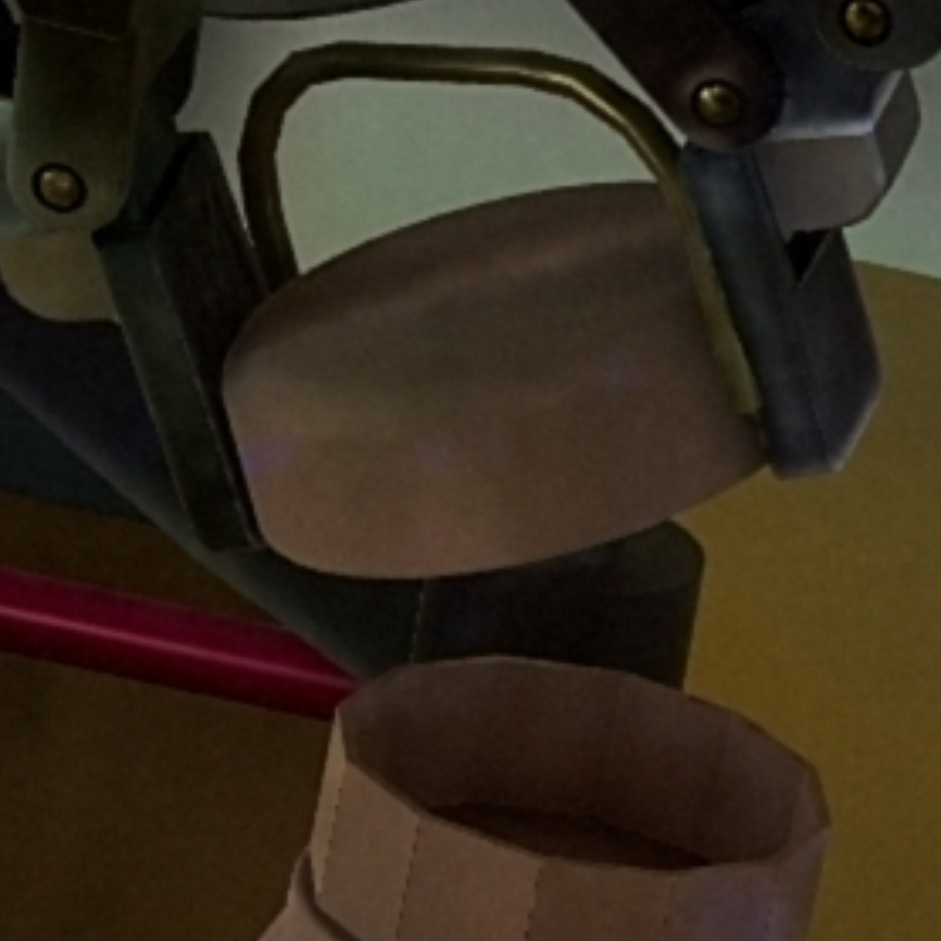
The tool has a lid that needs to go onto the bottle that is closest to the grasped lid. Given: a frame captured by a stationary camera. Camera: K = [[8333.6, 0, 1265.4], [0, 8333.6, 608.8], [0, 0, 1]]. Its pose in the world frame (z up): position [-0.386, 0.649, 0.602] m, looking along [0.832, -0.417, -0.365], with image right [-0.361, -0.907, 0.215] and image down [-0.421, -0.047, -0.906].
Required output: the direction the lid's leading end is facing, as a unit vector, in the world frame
[-0.14, -0.39, -0.91]

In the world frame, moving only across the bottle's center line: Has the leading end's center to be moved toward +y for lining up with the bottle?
No

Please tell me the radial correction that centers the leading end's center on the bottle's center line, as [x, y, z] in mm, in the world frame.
[-0.8, -11.2, 0.0]

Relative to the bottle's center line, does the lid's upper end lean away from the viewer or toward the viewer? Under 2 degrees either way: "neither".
neither

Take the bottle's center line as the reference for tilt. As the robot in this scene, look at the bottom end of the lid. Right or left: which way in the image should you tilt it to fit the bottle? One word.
left

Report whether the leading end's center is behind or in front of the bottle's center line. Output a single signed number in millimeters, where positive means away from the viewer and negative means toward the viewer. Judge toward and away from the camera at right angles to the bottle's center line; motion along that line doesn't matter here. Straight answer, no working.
-3

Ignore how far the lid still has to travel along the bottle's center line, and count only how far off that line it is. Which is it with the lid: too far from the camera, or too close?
Too close to the camera, 3 mm.
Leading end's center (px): (541, 457)
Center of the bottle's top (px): (584, 763)
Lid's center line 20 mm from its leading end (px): (494, 279)
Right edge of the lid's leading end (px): (822, 400)
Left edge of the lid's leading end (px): (261, 513)
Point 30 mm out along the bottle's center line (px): (637, 503)
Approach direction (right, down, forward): [-0.22, 0.91, 0.37]
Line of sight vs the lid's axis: 70 degrees
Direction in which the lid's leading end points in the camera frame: [0.21, 0.90, 0.38]
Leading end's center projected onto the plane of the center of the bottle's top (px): (481, 755)
